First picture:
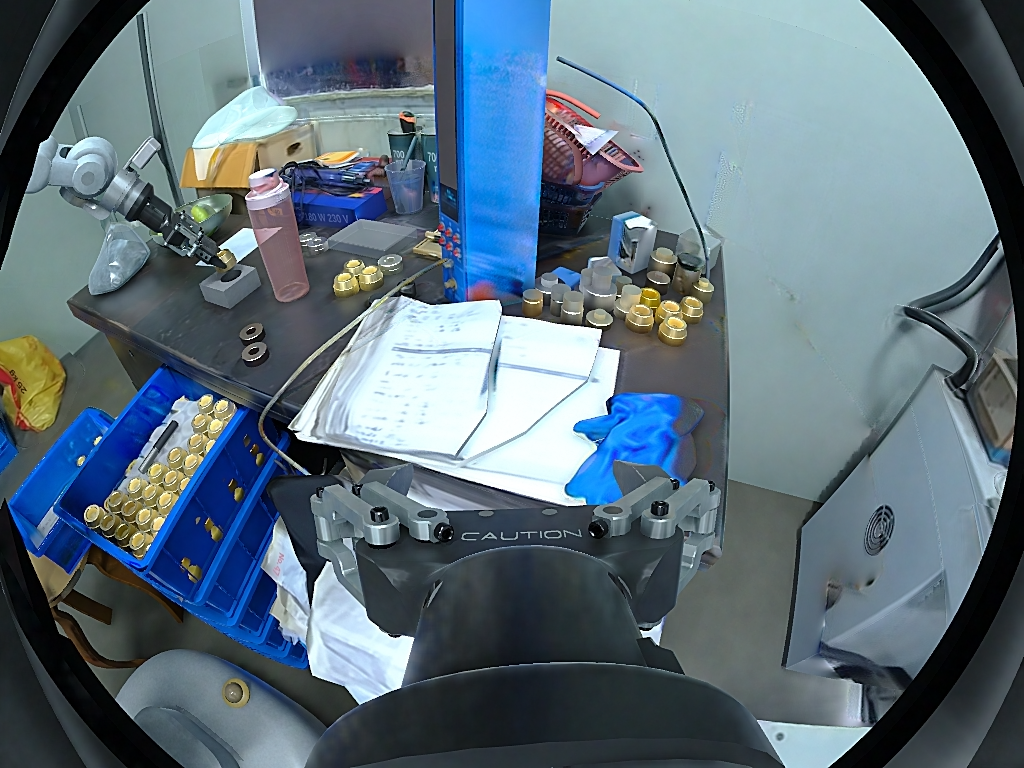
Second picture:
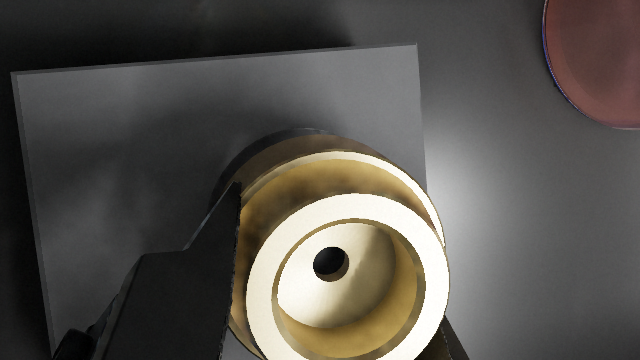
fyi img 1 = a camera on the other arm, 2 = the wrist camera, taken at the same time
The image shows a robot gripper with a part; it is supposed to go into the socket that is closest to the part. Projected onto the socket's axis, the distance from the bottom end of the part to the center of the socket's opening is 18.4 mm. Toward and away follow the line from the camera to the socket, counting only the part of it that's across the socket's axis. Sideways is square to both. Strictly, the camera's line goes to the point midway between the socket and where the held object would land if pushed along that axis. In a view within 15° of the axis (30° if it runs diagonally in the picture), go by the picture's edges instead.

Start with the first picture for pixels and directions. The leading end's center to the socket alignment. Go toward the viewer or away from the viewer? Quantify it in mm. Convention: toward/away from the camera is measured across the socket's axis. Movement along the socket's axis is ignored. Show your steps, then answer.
The first picture: leading end at [227, 266], socket at [231, 275]
The second picture: leading end at [315, 239], socket at [302, 225]
Let g be the gap along the axis, d the offset away from the first picture's camera, and s the offset to the right in the first picture
s ≈ -0.8 mm
In the first picture it looks 18.0 mm out along the axis: 0.92 g + 0.4 d = 18.0
In the second picture it looks 3.5 mm out along the axis: 0.33 g - 0.94 d - 0.13 s = 3.5
Solving: g = 18.3 mm, d = 2.8 mm
=> toward, 2.8 mm
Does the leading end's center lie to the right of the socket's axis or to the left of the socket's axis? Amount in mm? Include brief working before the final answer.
Leading end at [227, 266], socket at [231, 275]
Gap along the axis ≈ 18.4 mm
Pushed straight in, it lands at [230, 275]
Its miss has a component of 0.4 px to the left
Scale that way ≈ 0.56 px/mm
Offset = 0.4 / 0.56 = 0.7 mm
=> left, 0.7 mm
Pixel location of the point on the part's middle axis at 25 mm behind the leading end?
[221, 254]
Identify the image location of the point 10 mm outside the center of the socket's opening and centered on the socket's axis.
[229, 271]
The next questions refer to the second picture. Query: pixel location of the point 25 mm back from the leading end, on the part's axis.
[347, 289]
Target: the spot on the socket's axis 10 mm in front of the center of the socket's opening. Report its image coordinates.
[316, 233]
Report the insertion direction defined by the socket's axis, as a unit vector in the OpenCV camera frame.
[-0.31, -0.10, 0.95]
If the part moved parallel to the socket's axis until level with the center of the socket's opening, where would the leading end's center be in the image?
[289, 224]
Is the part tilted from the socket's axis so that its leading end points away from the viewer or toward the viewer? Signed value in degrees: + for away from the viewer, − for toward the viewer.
1
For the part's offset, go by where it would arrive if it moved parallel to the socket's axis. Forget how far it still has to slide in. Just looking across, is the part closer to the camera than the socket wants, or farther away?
closer
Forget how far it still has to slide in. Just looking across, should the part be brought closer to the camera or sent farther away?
farther away
